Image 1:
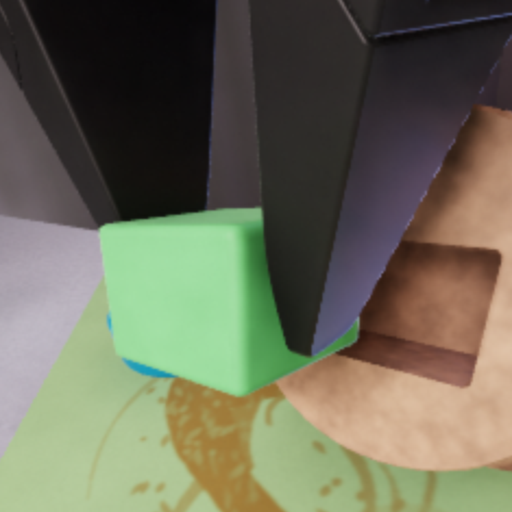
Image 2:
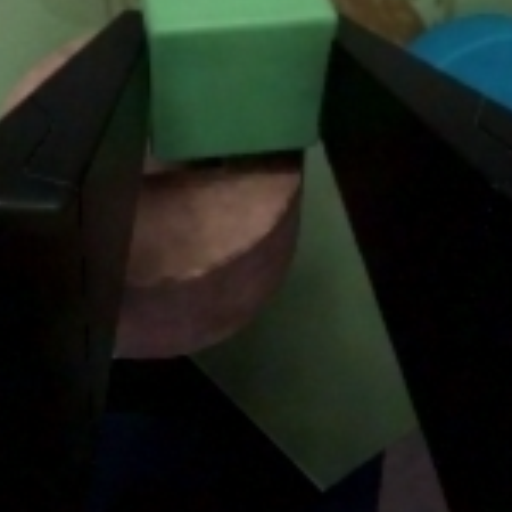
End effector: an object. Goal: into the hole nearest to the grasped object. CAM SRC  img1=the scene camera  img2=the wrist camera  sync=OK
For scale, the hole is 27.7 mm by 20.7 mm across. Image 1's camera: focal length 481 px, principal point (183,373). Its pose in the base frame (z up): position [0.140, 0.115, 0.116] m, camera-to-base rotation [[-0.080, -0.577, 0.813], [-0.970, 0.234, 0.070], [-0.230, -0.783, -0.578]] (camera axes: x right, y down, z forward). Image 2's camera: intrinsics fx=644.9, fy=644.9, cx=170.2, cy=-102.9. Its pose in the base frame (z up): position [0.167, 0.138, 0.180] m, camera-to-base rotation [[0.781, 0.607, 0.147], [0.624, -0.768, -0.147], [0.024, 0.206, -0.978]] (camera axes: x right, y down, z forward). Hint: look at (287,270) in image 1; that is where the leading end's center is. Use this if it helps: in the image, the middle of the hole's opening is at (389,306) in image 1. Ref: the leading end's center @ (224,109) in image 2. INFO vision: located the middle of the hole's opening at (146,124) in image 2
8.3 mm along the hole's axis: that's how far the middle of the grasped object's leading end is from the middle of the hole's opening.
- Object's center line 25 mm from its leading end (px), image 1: (172,301)
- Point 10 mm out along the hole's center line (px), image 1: (360,320)
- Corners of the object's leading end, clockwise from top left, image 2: (141,73), (286,62), (320,150), (151,165)
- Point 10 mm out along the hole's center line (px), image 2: (142,85)
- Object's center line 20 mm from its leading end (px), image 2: (230,17)
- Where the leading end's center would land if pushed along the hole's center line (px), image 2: (225,142)
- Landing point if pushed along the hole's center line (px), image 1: (314,263)

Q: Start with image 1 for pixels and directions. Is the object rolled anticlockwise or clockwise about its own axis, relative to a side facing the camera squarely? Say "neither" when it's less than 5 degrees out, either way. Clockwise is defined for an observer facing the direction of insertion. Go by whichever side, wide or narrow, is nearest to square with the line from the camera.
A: Clockwise

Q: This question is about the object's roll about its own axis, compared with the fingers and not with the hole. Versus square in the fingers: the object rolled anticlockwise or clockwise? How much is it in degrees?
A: Anticlockwise, 6 degrees

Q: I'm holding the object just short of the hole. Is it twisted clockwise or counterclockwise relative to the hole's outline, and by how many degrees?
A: Counterclockwise, 4 degrees.

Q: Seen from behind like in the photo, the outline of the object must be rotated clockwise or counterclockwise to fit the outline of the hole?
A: clockwise

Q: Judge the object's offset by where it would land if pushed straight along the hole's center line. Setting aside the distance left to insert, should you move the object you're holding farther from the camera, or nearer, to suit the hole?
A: Nearer

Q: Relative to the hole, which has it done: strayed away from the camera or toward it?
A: away

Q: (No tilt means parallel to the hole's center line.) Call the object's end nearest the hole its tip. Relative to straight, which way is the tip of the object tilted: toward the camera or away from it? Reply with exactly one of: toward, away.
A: toward

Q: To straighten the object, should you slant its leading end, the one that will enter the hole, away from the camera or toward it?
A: away

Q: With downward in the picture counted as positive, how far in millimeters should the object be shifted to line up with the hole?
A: +11.0 mm

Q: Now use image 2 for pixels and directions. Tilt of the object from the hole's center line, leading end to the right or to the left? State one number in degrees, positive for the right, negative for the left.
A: -3

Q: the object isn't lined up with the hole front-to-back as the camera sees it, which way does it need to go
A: back, away from the camera
